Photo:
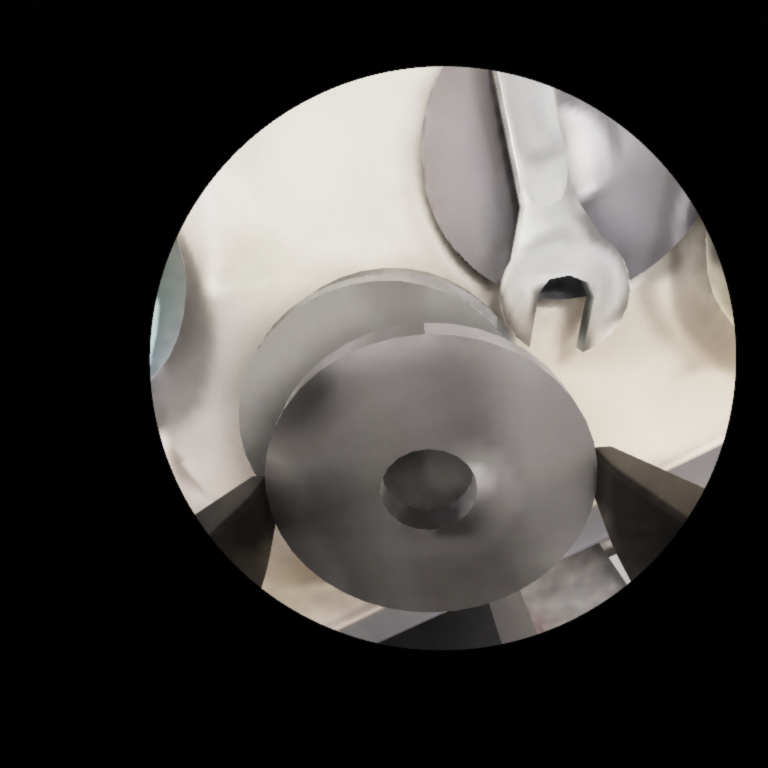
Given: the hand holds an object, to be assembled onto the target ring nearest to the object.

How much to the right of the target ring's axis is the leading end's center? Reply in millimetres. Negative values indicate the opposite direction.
8.2
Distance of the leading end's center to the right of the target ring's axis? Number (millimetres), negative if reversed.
8.2
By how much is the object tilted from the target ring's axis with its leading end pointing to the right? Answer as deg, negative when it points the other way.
6
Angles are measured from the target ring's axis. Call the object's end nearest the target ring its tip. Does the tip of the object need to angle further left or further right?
Further left
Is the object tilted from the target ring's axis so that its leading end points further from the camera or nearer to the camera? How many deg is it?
1° nearer
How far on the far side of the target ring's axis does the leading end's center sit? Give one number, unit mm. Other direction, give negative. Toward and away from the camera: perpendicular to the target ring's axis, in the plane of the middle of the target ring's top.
7.5
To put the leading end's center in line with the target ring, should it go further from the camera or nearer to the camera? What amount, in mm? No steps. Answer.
7.5 mm nearer
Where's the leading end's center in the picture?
[427, 472]
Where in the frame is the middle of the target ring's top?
[384, 424]
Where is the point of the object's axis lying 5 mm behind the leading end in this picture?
[428, 484]
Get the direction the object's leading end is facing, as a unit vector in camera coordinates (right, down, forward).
[0.04, -0.41, 0.91]
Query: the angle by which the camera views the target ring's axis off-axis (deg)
26
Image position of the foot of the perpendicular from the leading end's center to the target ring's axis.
[388, 451]
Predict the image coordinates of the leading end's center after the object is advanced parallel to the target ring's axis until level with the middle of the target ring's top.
[420, 443]
